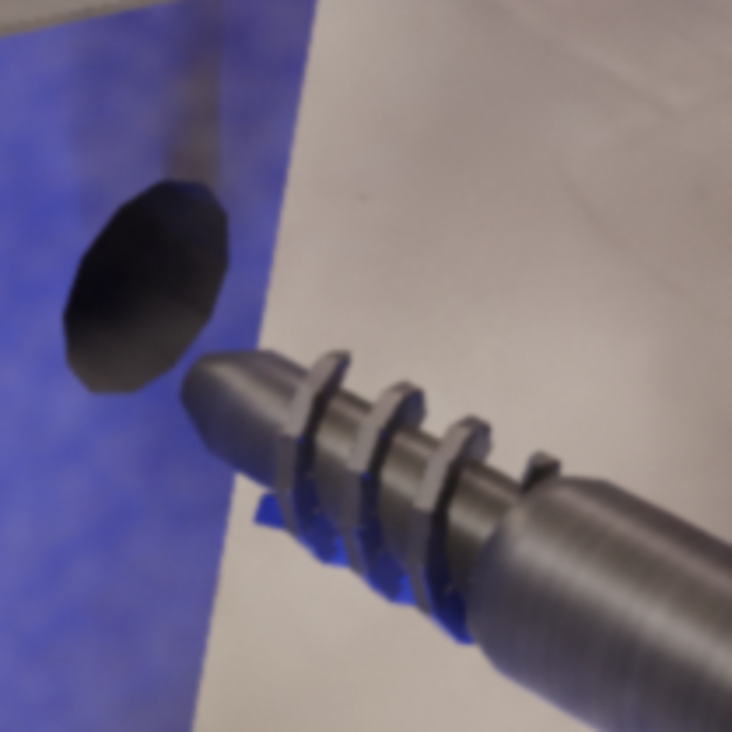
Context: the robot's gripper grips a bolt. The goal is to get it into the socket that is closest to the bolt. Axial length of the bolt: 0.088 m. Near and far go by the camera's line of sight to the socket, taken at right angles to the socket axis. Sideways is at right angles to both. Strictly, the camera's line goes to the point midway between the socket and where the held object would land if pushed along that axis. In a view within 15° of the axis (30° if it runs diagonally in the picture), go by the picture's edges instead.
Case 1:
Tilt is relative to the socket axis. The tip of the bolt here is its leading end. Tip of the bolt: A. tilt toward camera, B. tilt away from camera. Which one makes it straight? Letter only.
B
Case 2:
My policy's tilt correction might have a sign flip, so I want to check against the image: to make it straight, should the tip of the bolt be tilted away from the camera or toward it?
The tip should be tilted away from the camera.
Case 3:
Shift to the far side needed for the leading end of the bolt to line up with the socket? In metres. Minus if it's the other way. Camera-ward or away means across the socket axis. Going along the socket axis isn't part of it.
-0.0055
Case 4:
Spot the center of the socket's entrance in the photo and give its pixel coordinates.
(148, 288)
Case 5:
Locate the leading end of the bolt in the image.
(199, 379)
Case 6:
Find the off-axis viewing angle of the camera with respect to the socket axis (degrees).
54
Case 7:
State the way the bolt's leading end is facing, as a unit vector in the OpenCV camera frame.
[-0.63, -0.36, 0.69]
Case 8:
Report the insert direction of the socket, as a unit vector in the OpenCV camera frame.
[-0.61, -0.35, 0.71]
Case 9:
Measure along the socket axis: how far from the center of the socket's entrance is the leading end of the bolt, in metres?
0.0031 m
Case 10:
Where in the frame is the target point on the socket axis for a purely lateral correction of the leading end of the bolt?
(183, 307)
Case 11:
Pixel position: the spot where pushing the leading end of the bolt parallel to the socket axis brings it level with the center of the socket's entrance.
(164, 360)
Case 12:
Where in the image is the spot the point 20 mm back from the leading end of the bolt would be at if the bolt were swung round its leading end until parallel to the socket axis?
(442, 516)
